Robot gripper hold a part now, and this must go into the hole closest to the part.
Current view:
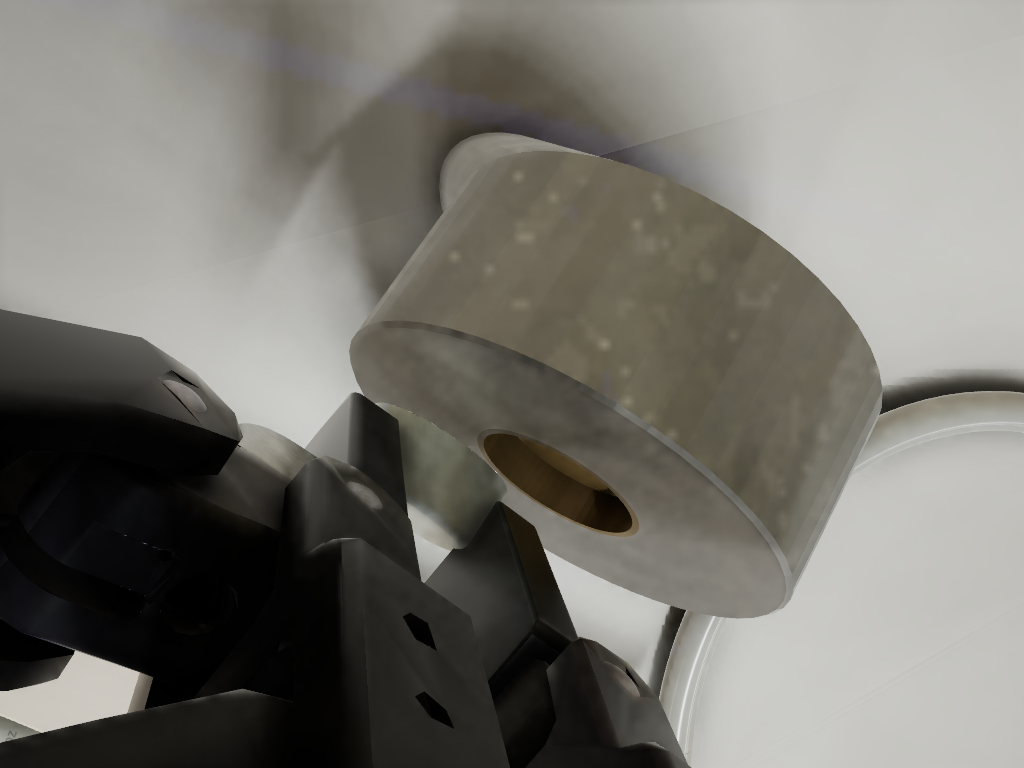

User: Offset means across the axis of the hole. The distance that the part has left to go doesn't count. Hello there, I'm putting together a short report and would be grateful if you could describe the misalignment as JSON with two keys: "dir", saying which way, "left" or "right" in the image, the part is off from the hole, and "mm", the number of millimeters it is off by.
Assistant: {"dir": "left", "mm": 16.5}
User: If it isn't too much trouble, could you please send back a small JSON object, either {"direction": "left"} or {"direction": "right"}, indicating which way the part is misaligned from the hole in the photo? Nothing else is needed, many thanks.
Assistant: {"direction": "left"}
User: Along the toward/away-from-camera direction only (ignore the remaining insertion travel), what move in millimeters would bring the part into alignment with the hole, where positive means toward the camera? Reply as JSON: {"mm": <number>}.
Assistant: {"mm": -7.3}
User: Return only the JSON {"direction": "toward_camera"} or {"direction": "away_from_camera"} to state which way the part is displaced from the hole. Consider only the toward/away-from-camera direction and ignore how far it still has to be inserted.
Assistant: {"direction": "toward_camera"}
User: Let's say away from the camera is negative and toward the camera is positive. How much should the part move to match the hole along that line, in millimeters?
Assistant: -7.3 mm
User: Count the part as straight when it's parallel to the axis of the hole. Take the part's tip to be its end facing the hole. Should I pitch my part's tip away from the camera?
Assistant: Yes.
